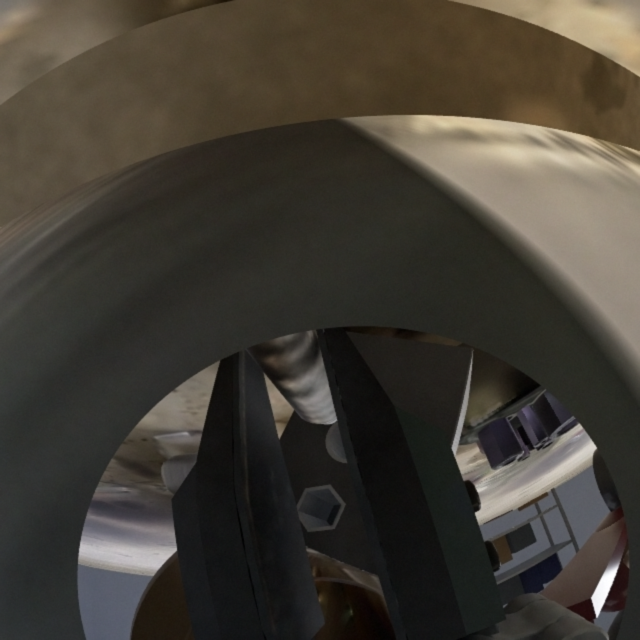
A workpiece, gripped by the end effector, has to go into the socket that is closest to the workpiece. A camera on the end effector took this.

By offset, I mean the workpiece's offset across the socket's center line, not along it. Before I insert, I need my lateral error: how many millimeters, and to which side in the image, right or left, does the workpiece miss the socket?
1 mm, right
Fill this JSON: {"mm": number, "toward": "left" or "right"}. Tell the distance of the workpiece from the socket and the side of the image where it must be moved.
{"mm": 1, "toward": "left"}
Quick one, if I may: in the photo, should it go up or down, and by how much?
Up, 3 mm
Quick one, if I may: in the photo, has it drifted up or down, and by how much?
Down, 3 mm
